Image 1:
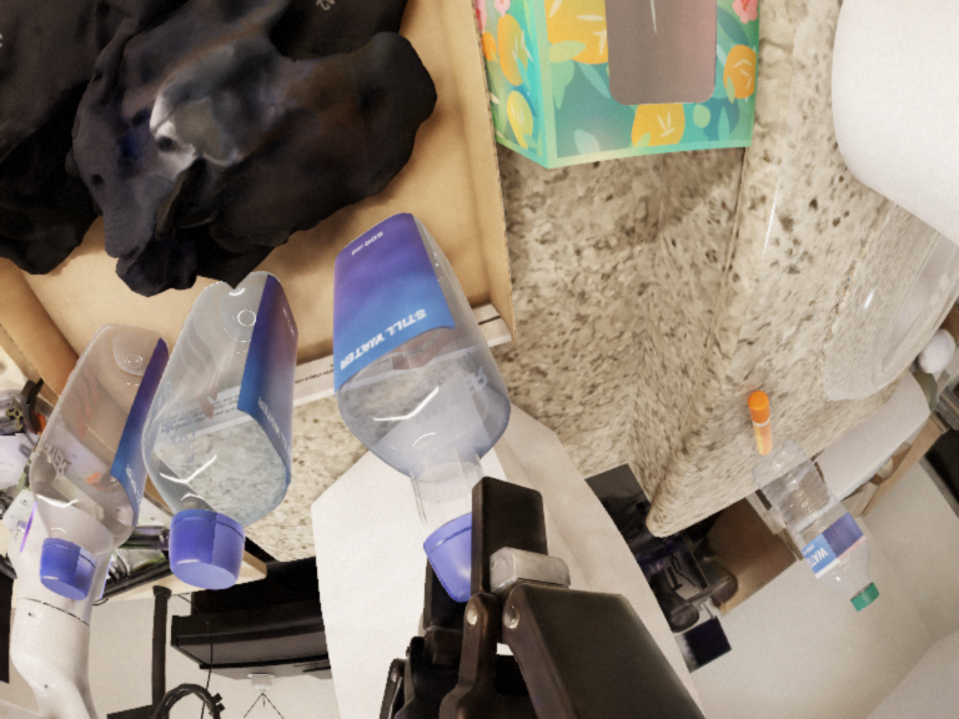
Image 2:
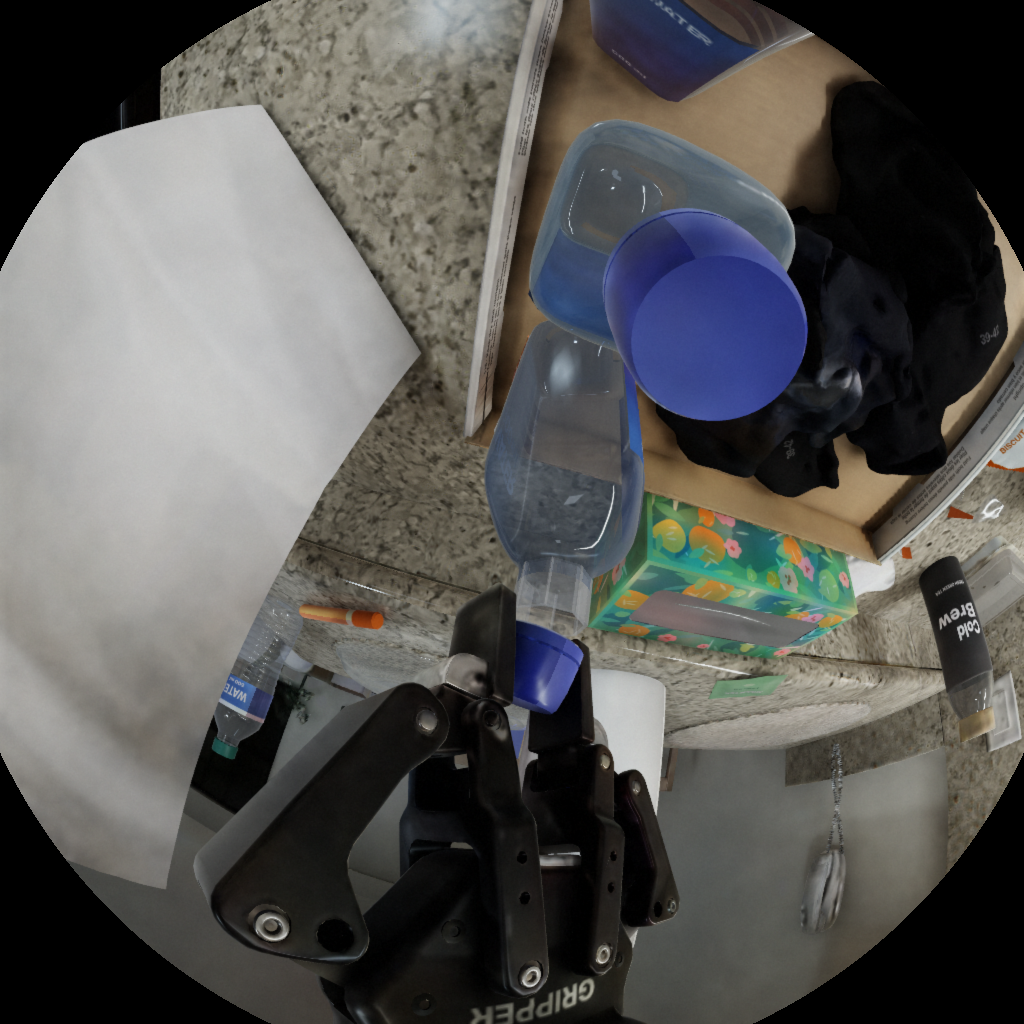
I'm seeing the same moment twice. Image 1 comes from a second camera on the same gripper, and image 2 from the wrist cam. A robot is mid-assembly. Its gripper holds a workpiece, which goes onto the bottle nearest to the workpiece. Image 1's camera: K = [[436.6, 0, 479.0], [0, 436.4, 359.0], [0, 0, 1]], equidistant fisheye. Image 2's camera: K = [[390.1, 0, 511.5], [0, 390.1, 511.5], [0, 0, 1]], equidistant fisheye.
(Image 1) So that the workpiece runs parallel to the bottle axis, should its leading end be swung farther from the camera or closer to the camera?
farther

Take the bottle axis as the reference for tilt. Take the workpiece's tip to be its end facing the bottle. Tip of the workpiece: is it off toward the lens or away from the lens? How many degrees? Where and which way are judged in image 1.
Toward the lens, 8.5°

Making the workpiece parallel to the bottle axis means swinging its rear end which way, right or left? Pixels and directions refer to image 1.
left

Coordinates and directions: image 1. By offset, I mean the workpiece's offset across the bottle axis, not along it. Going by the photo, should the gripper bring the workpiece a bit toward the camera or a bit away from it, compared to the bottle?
A bit toward the camera, 2 mm.

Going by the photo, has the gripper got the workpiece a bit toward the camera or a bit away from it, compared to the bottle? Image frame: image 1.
A bit away from the camera, 2 mm.

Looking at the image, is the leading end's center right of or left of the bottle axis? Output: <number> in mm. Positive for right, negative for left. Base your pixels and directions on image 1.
2

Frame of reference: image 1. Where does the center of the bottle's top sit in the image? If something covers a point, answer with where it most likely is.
(456, 511)

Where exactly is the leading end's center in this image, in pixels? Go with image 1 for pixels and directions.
(466, 527)

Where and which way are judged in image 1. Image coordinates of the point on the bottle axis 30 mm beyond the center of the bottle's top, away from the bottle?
(480, 594)

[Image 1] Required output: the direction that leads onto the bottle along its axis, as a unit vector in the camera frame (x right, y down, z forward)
[-0.26, -0.64, 0.72]

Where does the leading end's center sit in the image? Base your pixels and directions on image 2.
(537, 638)

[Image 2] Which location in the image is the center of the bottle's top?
(547, 621)

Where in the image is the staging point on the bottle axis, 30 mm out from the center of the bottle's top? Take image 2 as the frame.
(531, 711)

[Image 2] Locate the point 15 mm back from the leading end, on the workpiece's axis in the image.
(520, 681)

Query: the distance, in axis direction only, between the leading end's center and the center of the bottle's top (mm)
6

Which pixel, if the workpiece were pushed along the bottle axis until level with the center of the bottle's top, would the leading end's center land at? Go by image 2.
(540, 622)

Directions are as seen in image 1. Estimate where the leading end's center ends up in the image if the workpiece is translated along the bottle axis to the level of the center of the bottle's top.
(462, 513)

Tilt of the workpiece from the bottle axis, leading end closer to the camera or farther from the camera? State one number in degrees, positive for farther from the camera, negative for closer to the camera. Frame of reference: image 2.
-6.1
